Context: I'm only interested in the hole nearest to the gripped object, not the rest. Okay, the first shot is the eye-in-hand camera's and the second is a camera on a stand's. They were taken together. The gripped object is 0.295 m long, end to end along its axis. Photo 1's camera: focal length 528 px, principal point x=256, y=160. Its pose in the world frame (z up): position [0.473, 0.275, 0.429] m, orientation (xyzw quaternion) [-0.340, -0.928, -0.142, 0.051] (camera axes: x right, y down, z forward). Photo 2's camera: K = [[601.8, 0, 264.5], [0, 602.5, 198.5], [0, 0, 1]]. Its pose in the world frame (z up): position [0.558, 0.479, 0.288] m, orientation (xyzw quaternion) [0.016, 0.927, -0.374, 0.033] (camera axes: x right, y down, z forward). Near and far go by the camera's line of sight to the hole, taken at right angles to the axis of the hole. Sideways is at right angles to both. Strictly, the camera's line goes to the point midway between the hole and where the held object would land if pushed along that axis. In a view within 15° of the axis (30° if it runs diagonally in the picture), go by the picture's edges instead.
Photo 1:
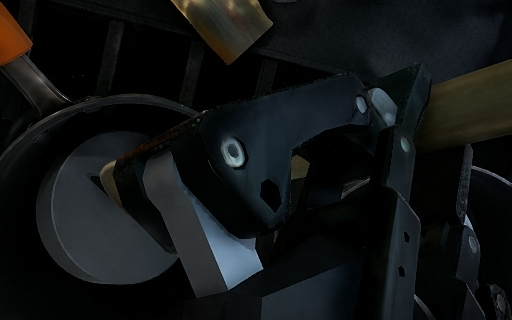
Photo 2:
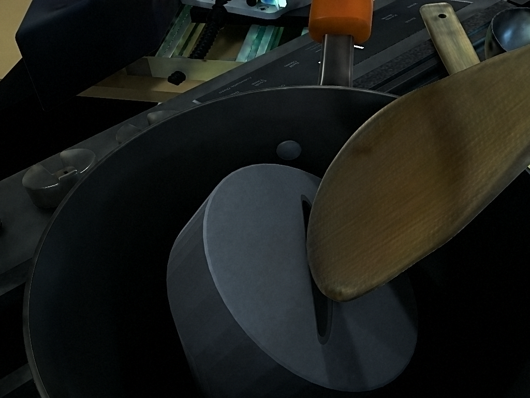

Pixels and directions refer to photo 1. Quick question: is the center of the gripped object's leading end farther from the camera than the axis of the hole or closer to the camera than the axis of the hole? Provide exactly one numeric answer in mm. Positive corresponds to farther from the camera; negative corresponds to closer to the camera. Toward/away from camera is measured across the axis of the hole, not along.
-4.6

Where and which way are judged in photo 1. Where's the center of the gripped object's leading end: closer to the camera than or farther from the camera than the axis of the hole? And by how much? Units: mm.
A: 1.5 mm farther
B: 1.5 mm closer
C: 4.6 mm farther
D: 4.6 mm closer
D

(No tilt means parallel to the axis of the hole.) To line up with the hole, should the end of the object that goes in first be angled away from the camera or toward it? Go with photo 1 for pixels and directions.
away

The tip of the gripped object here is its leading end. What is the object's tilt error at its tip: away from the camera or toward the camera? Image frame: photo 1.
The tip is off by 5° toward the camera.

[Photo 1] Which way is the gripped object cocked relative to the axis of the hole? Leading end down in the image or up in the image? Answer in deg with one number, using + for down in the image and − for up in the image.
1
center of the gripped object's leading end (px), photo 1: x=123, y=206
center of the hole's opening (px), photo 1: x=129, y=205
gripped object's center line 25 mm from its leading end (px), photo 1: x=144, y=200
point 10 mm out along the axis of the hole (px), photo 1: x=137, y=204
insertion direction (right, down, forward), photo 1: [-0.61, 0.17, 0.77]
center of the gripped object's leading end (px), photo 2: x=311, y=254
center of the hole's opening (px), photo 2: x=319, y=264
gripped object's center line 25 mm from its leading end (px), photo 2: x=358, y=219
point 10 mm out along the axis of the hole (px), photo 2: x=335, y=250
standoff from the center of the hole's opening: 0.6 mm
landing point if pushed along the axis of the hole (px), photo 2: x=310, y=255
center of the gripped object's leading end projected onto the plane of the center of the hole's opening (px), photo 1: x=122, y=206

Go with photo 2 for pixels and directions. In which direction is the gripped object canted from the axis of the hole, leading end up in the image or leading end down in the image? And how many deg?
5 deg up

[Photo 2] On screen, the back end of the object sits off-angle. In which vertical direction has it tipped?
Down
